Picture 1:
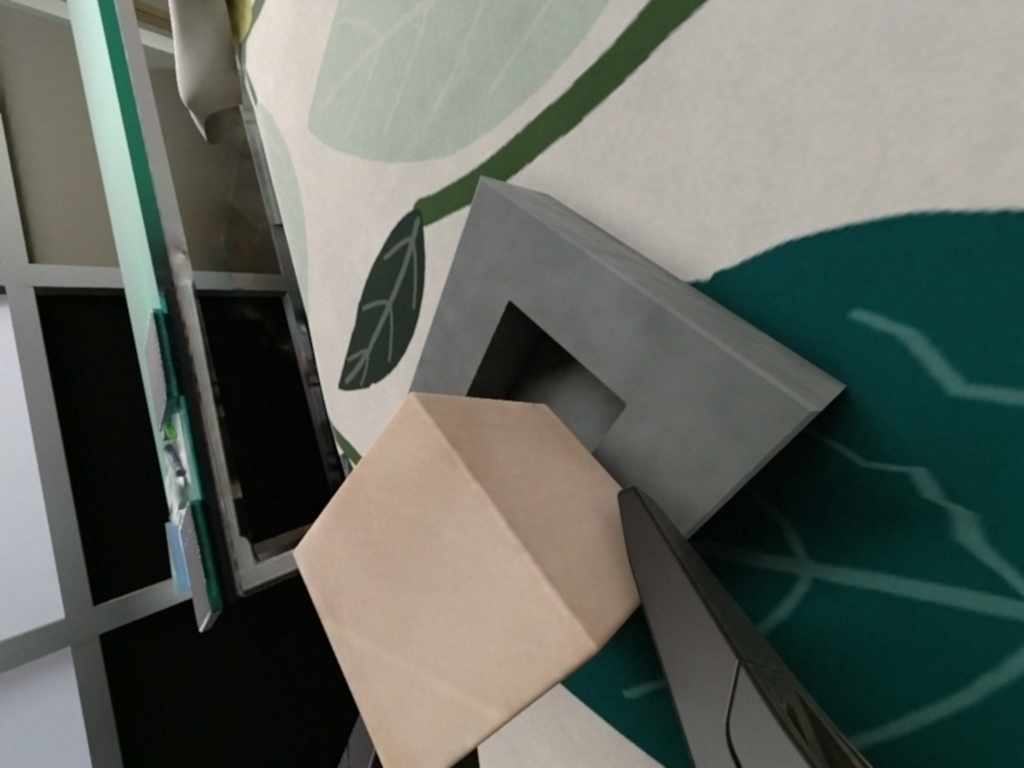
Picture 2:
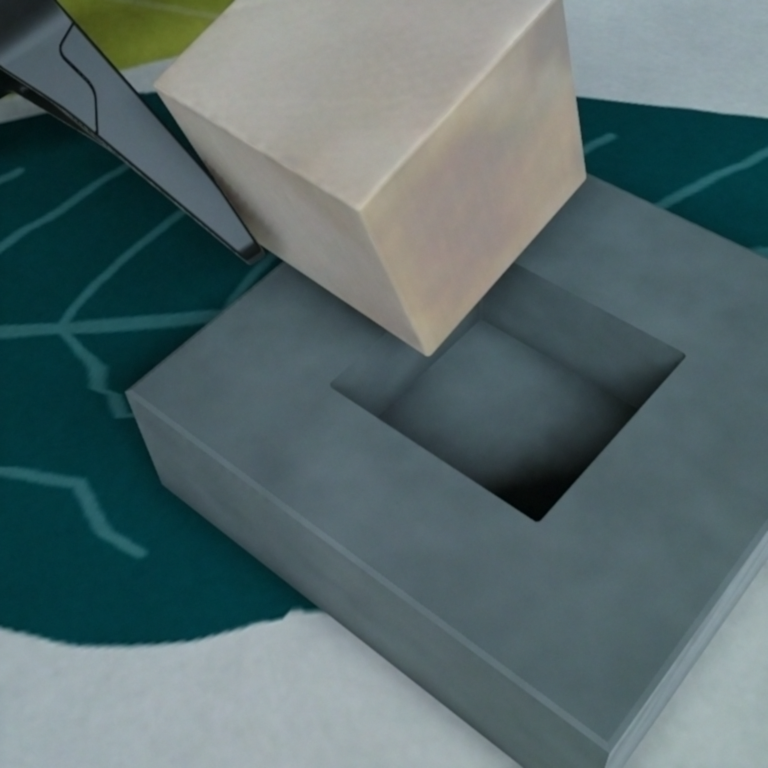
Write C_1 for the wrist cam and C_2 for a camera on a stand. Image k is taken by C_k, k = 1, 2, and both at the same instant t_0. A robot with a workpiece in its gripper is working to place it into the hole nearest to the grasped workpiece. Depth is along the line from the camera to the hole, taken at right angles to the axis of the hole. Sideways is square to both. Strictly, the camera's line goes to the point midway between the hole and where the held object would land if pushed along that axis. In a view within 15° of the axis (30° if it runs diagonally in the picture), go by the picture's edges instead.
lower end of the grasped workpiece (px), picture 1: (546, 531)
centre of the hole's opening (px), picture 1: (526, 409)
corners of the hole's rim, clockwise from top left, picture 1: (507, 298), (627, 404), (545, 519), (458, 412)
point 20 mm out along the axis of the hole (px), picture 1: (479, 421)
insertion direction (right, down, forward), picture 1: [0.70, -0.14, 0.71]
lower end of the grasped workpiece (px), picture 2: (416, 211)
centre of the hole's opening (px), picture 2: (507, 370)
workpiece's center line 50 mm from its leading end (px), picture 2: (347, 37)
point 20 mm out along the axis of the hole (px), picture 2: (512, 301)
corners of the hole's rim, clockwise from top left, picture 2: (328, 385), (480, 244), (687, 354), (541, 525)
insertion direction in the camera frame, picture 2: [0.05, 0.62, 0.79]
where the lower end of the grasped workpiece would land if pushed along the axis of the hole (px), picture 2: (418, 264)
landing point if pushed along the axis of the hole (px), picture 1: (579, 511)
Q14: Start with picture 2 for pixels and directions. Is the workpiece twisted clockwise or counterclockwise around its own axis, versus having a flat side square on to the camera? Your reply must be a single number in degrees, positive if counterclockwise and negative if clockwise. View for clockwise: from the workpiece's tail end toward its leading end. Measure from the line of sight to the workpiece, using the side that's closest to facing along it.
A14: 32
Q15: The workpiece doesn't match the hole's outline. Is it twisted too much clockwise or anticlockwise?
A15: clockwise
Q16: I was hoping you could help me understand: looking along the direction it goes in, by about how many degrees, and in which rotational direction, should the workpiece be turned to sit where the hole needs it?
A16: 3° counterclockwise
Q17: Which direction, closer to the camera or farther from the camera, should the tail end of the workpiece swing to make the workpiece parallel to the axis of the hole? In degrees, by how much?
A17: farther, 13°
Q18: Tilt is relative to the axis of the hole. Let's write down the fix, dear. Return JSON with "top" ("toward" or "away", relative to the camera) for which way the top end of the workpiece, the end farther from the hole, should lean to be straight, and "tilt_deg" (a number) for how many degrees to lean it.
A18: {"top": "away", "tilt_deg": 13}
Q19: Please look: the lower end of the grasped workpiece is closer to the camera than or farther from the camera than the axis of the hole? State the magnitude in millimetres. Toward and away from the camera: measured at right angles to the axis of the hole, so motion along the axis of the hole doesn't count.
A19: farther, 29 mm
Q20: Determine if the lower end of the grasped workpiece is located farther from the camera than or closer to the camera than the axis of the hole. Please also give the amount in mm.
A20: farther, 29 mm
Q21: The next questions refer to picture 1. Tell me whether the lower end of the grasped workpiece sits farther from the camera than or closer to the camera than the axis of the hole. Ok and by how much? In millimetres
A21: closer, 4 mm
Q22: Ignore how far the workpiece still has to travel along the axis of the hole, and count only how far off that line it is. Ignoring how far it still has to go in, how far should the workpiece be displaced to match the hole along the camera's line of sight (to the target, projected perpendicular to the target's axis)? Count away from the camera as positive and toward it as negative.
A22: +4 mm
